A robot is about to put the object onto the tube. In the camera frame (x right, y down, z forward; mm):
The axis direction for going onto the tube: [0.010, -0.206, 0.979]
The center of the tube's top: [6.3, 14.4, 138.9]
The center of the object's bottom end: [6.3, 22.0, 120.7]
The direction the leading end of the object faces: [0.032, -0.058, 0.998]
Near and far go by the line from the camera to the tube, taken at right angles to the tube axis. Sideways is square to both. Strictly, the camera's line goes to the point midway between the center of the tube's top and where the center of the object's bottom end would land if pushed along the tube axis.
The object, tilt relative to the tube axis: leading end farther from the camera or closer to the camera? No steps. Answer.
Farther

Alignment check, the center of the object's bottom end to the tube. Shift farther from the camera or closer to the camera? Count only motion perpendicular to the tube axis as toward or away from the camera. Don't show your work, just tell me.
Closer

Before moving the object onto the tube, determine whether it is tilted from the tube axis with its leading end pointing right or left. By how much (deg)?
0.3 deg right
